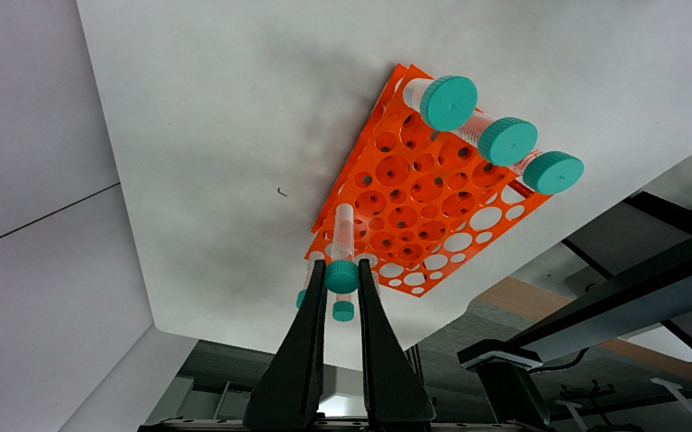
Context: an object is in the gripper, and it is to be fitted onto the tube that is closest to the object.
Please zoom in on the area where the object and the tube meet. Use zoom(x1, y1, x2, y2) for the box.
zoom(280, 220, 380, 320)
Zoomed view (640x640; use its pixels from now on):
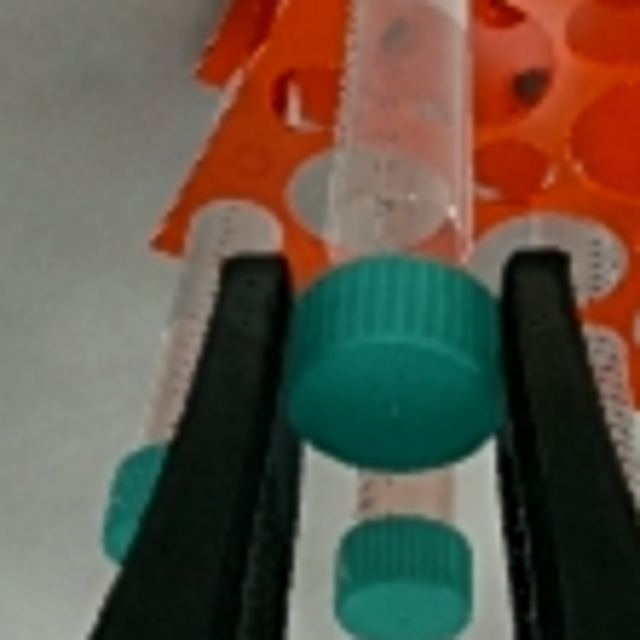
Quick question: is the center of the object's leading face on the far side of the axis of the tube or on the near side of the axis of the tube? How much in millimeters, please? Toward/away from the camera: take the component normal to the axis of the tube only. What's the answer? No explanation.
near side, 5.6 mm
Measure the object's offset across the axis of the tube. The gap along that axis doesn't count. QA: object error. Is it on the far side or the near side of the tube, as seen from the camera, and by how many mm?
Near side, 5.6 mm
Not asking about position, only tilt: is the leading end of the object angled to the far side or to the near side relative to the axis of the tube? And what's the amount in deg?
far side, 1 deg
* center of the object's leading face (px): (398,323)
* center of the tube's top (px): (397,243)
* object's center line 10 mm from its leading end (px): (393,408)
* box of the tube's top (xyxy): [325, 192, 471, 291]
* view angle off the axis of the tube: 48 deg
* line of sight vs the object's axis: 51 deg
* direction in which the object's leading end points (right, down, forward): [0.03, -0.59, 0.81]
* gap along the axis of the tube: 15.7 mm
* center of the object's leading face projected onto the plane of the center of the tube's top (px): (404,209)
